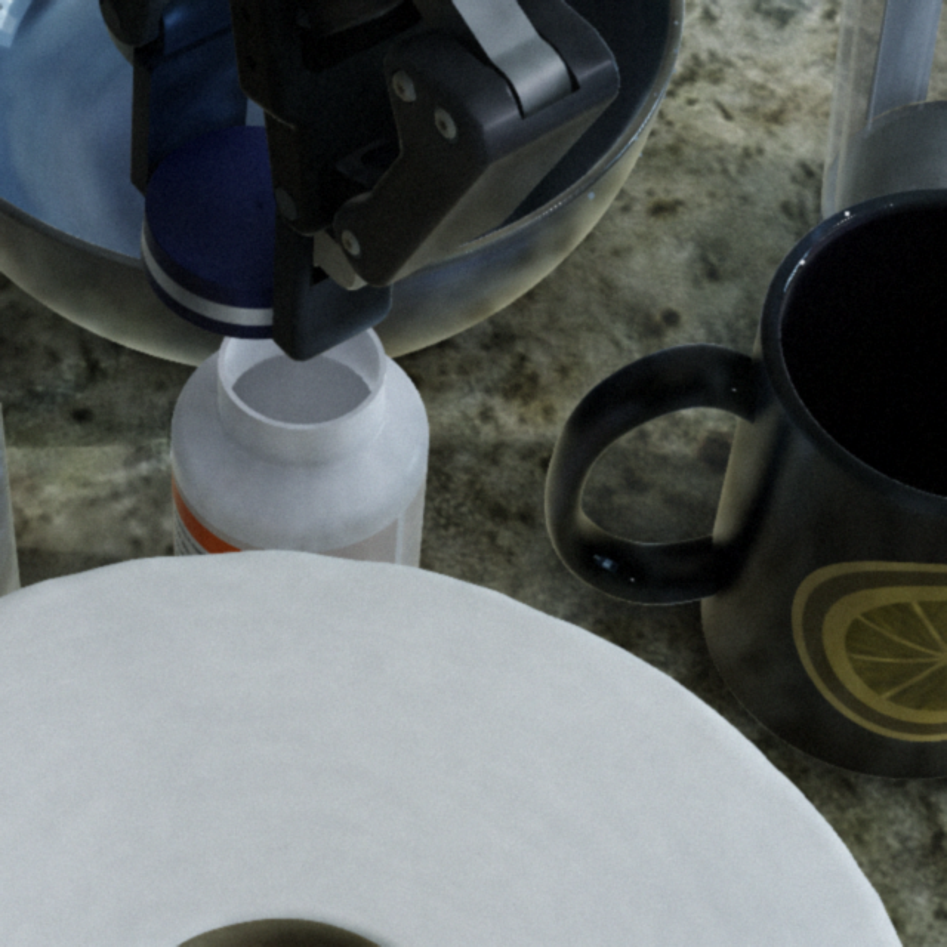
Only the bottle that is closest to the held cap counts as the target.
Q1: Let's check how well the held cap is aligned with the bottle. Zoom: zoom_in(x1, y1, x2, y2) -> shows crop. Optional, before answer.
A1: zoom_in(0, 100, 480, 580)
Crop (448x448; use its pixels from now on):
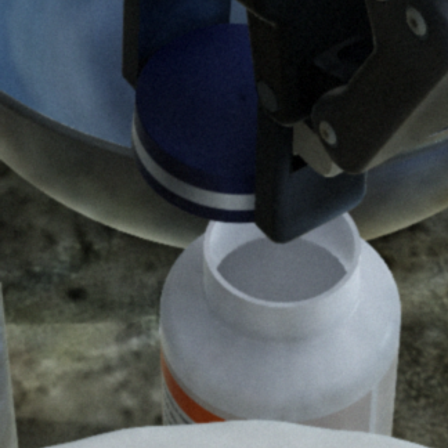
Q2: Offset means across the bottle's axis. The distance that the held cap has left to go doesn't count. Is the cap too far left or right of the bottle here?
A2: left
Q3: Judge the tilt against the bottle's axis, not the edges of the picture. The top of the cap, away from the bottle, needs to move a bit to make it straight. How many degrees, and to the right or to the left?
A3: 2° to the left
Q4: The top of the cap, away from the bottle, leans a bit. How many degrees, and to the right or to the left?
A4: 2° to the right
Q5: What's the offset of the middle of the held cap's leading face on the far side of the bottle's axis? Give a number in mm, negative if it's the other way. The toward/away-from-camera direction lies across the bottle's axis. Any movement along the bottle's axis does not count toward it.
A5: 1.3
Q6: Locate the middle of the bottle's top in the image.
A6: [282, 245]
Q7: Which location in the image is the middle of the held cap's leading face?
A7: [235, 144]
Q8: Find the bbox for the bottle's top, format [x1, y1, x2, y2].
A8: [203, 184, 361, 307]
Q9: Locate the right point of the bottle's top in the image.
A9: [361, 246]
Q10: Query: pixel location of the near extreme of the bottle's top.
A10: [281, 308]
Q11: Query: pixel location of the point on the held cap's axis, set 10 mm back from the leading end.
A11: [237, 109]
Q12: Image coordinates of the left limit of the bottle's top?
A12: [202, 243]
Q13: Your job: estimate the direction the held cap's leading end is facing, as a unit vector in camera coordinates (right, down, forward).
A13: [-0.09, 0.59, 0.80]
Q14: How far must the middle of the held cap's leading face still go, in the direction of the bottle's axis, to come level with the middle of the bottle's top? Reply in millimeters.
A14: 29.3 mm
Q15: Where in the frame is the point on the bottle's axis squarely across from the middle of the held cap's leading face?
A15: [284, 149]
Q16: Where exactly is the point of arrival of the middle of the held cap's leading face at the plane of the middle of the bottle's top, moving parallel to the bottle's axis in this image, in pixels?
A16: [235, 239]
